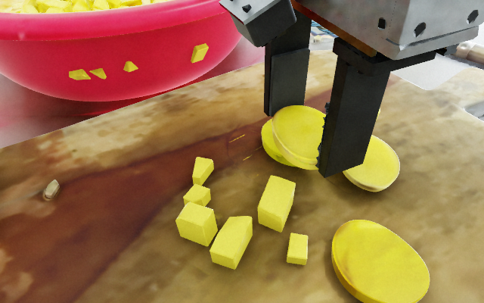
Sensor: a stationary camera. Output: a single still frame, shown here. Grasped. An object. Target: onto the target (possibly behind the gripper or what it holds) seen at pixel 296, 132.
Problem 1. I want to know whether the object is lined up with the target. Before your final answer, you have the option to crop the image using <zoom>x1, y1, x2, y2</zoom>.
<zoom>210, 60, 440, 290</zoom>
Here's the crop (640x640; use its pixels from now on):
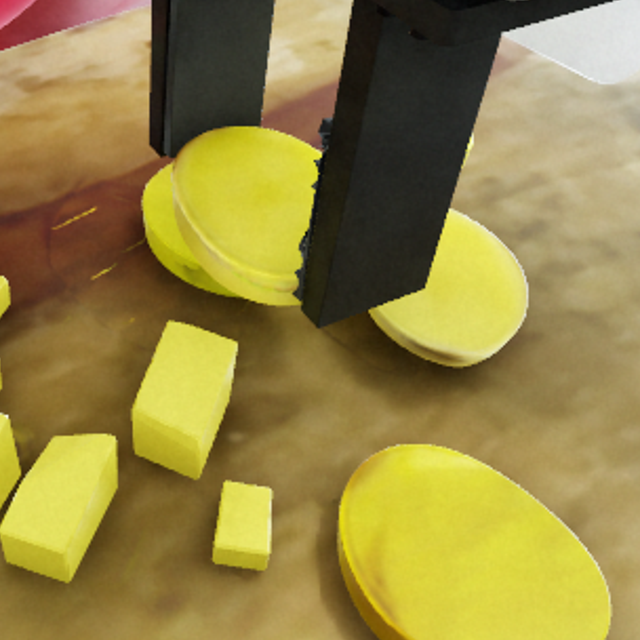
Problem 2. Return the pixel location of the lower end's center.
[263, 227]
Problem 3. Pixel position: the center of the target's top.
[241, 201]
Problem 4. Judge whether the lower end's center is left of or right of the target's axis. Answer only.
right
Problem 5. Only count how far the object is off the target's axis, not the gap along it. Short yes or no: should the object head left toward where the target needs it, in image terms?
Yes
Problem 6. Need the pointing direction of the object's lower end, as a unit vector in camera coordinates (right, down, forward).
[0.01, 0.75, 0.66]
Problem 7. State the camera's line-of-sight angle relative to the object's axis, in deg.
51
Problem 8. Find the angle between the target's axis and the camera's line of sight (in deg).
51
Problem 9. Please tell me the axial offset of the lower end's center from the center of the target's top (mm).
20
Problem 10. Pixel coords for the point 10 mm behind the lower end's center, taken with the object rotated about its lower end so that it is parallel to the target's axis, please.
[267, 194]
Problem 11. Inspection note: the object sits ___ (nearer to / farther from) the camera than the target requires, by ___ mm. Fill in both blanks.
Nearer to, 34 mm
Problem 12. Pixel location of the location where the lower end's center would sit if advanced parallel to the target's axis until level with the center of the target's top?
[254, 287]
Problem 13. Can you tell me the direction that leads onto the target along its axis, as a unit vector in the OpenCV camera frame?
[0.00, 0.74, 0.67]
